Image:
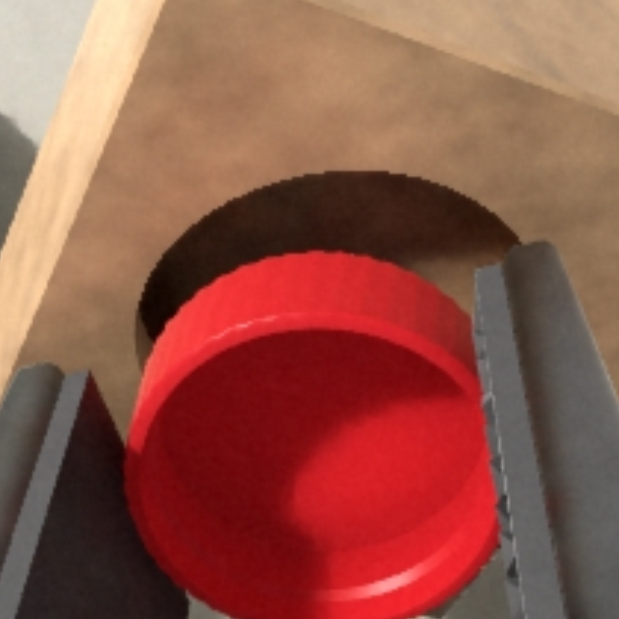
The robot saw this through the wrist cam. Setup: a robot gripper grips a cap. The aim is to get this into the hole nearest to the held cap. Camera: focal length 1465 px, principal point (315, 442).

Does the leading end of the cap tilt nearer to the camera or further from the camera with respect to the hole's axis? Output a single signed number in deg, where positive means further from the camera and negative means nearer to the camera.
15.5
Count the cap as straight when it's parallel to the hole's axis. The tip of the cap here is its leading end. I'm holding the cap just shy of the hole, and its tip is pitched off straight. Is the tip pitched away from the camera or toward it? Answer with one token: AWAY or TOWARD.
AWAY
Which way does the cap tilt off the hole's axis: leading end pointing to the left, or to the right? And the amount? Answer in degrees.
4.3 deg right
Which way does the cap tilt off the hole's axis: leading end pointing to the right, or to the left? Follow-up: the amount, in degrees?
4.3 deg right
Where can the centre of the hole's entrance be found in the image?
(340, 336)
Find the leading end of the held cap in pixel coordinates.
(322, 410)
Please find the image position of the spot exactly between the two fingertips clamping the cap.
(319, 445)
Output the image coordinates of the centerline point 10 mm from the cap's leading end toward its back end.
(320, 477)
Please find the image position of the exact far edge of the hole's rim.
(355, 470)
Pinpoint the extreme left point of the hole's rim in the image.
(137, 361)
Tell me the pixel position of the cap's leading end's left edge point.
(143, 425)
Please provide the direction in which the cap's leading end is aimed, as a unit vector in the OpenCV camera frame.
[0.02, -0.54, 0.84]
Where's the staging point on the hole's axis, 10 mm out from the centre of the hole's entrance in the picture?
(351, 419)
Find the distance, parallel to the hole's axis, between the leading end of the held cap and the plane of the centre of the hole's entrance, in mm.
9 mm
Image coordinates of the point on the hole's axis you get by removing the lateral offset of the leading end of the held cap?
(349, 409)
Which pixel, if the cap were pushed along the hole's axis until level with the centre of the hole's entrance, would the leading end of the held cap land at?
(314, 338)
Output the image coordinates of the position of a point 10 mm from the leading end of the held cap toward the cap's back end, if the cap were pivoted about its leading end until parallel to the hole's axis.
(333, 502)
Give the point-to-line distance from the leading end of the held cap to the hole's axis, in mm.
2
